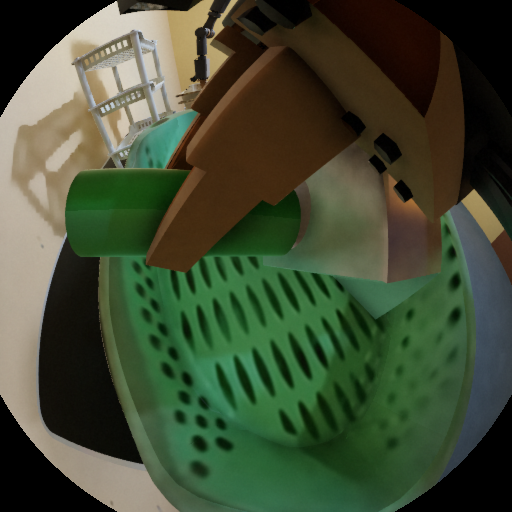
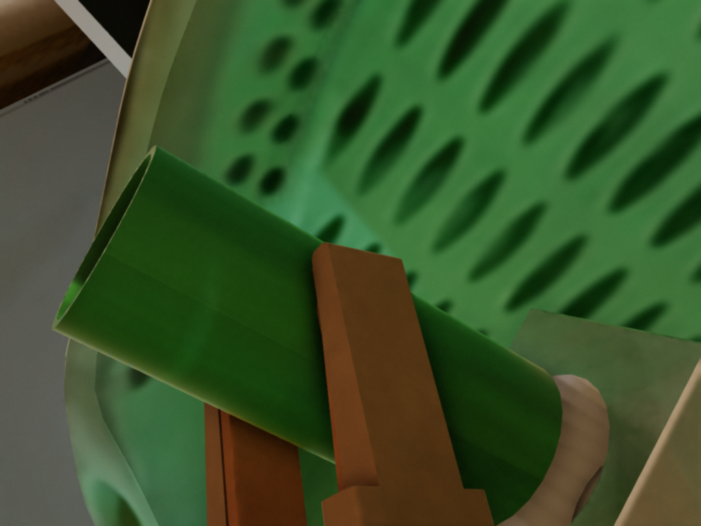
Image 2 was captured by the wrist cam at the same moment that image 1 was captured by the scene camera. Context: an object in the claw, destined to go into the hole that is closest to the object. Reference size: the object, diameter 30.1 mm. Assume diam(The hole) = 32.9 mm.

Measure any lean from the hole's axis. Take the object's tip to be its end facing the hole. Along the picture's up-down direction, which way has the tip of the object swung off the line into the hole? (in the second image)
Upward
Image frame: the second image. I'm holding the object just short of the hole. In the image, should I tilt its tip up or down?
Down
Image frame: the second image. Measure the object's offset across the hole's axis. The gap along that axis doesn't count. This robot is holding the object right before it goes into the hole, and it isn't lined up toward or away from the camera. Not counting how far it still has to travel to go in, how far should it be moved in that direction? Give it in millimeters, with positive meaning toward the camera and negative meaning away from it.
+4 mm
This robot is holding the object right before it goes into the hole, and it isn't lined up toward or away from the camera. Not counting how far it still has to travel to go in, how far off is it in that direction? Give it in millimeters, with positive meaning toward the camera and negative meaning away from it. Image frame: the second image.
-4 mm
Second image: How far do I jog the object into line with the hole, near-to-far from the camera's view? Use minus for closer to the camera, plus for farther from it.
-4 mm
